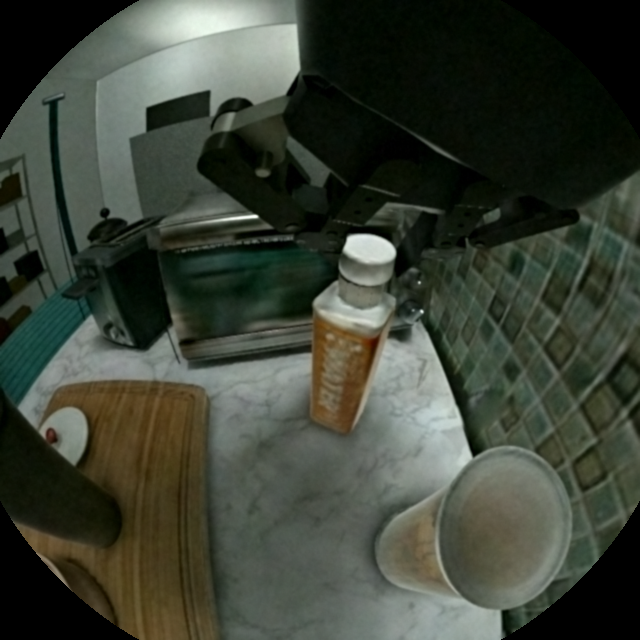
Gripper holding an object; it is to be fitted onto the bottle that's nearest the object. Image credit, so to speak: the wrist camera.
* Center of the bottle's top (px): (362, 275)
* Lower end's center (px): (365, 269)
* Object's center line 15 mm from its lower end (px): (368, 253)
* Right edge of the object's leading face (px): (392, 274)
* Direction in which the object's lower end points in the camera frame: [-0.02, 0.67, 0.74]
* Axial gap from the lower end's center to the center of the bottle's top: 5 mm
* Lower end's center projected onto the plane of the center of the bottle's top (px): (364, 275)

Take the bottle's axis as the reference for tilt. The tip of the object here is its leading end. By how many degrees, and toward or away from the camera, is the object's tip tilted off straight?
11 degrees, away from the camera.

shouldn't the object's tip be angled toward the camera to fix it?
yes
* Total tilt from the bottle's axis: 11 degrees
